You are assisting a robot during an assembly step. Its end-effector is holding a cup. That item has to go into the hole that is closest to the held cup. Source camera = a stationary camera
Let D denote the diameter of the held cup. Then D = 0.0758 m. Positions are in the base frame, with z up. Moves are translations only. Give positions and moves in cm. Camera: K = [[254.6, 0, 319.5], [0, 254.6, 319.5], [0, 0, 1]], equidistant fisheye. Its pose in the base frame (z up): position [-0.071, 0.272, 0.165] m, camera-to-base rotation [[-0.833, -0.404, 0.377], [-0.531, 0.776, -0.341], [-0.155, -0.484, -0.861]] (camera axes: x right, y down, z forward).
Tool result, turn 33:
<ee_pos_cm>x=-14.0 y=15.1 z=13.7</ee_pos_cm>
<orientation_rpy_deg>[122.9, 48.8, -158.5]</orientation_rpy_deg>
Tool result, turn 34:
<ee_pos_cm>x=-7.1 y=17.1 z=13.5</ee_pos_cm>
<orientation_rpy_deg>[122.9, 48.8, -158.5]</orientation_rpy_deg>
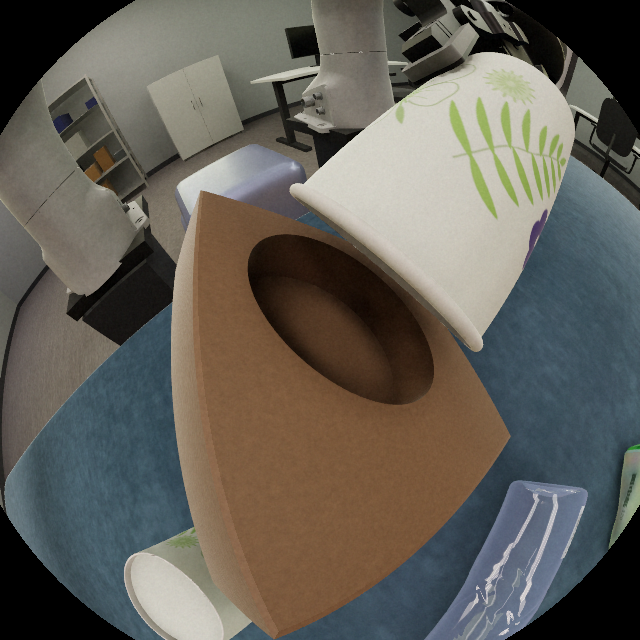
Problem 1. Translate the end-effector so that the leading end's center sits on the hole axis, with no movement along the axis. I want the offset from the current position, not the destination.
x=0.0 y=0.0 z=0.0

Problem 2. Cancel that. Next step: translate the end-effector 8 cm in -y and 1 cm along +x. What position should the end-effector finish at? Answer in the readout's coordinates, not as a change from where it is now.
x=-6.1 y=9.1 z=13.5
